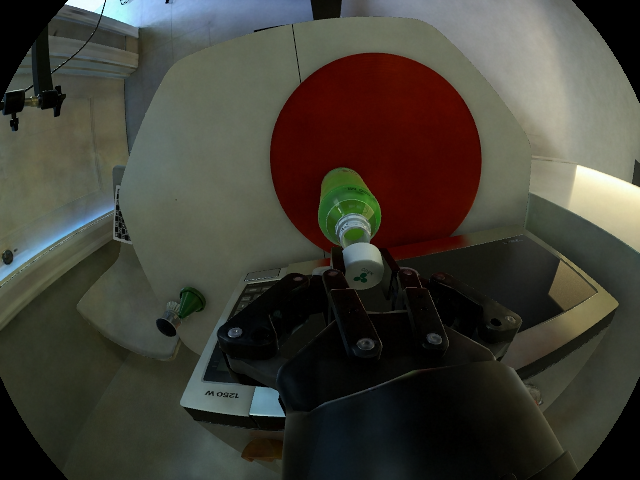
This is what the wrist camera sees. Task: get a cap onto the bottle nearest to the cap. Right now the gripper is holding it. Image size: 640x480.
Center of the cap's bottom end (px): x=359, y=258
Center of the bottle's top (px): x=355, y=240
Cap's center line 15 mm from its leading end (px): x=362, y=273
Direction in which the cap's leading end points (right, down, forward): [0.01, -0.62, 0.78]
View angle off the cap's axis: 44°

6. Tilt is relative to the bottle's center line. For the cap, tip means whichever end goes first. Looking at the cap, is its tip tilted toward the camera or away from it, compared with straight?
toward

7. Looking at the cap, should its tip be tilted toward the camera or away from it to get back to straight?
away
